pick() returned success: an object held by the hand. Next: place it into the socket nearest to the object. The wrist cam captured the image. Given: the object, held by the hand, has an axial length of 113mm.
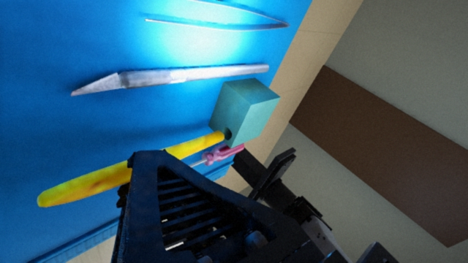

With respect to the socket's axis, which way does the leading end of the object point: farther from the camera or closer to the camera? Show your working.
If it were straight, the object would be seen about 49° from end-on
It's seen about 39° from end-on
Its rear end leans 49 - 39 = 10° closer to the camera, so its leading end points farther from the camera
Final answer: Farther
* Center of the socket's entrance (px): (226, 133)
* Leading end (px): (221, 135)
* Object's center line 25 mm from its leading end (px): (200, 143)
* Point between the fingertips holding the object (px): (144, 163)
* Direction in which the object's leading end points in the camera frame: [0.54, -0.21, 0.82]
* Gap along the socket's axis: 6.4 mm
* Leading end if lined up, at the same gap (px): (221, 135)
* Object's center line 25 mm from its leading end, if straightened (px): (195, 144)
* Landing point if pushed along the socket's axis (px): (226, 133)
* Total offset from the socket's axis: 0.3 mm
